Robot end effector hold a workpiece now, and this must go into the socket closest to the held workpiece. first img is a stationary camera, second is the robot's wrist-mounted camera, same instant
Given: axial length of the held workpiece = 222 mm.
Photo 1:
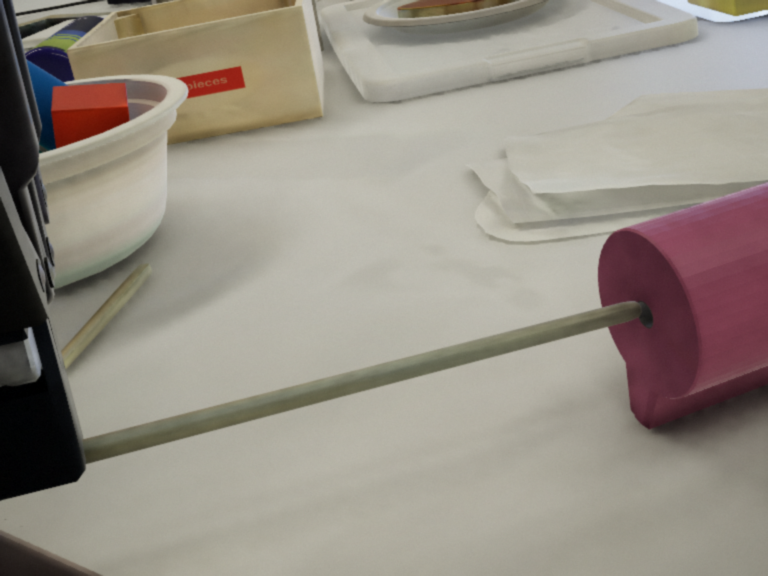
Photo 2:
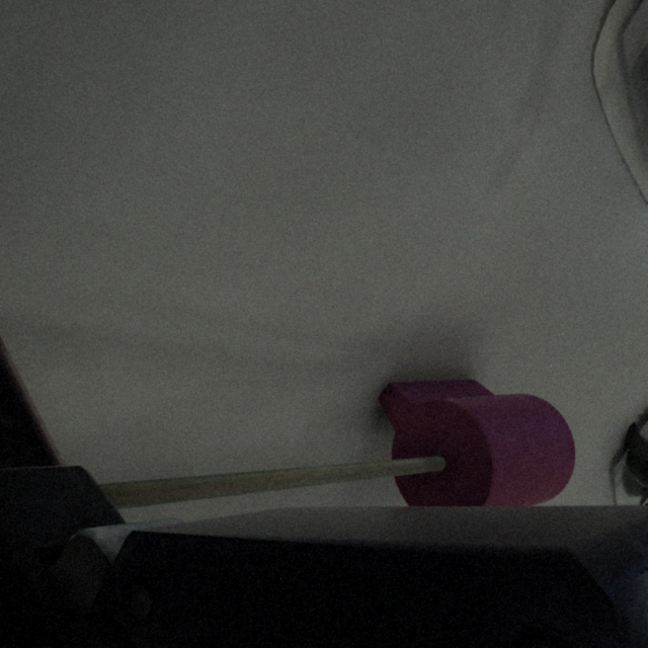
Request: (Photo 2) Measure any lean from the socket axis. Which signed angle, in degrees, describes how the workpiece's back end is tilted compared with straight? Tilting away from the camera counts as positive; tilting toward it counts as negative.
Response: -5°
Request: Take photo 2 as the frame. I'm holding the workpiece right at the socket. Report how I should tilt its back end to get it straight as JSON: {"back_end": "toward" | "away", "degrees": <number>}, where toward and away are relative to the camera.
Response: {"back_end": "away", "degrees": 5}
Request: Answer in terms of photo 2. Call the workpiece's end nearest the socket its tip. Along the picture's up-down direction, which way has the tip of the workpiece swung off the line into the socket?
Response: Downward
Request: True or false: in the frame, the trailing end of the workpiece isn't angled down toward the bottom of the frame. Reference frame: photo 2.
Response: True
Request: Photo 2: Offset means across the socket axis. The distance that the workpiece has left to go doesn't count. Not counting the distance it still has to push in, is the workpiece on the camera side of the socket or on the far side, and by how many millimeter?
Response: On the camera side, 2 mm.
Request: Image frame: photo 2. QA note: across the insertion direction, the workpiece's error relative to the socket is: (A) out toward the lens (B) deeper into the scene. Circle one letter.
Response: A
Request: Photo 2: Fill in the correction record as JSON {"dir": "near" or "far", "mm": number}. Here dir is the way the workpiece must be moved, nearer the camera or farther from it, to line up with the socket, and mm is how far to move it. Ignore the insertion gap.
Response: {"dir": "far", "mm": 2}
